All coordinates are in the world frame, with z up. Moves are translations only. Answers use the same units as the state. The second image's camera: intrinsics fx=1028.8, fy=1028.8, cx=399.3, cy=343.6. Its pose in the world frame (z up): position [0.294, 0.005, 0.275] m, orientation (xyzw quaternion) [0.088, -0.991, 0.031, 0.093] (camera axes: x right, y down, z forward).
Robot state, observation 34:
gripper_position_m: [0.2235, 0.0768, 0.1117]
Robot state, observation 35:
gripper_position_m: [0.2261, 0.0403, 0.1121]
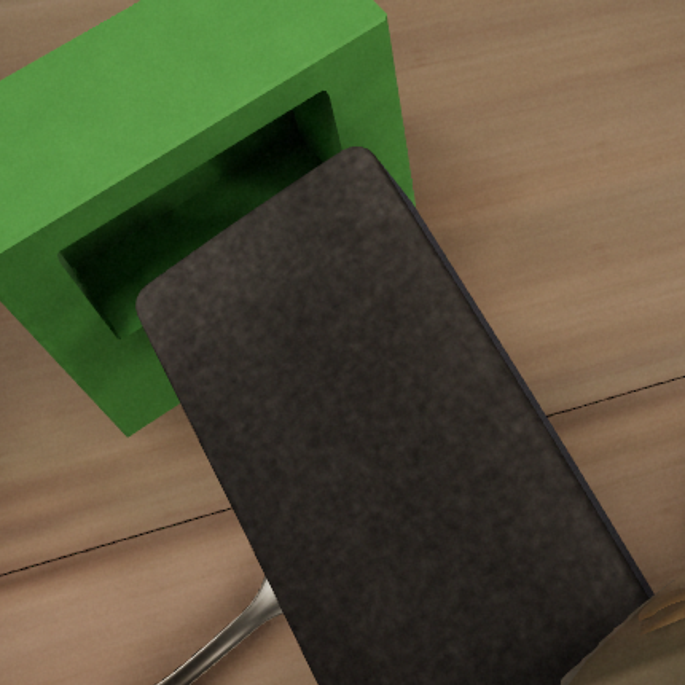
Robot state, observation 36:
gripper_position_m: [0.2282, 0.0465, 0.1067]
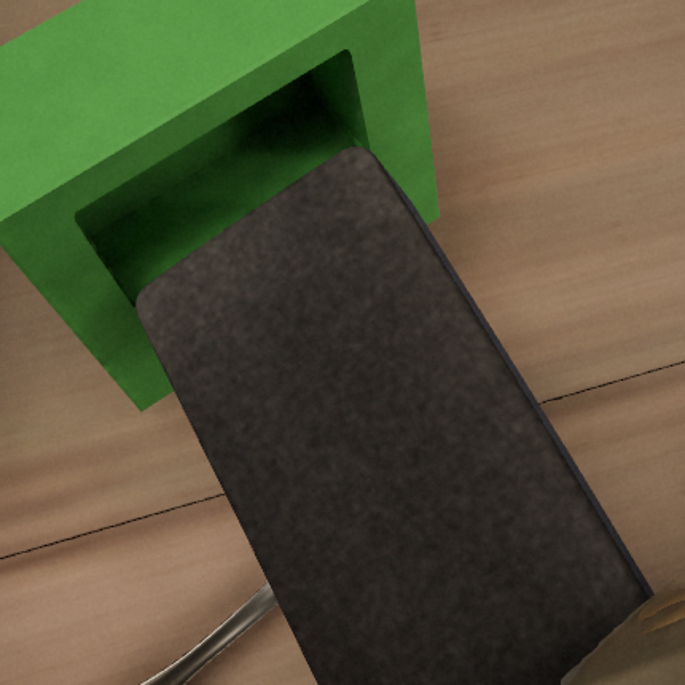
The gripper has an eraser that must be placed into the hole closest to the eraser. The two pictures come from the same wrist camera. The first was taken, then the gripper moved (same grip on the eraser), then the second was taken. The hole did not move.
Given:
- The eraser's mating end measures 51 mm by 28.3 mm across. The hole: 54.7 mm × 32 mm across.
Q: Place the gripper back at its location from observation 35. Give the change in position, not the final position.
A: [-0.0021, -0.0062, 0.0054]
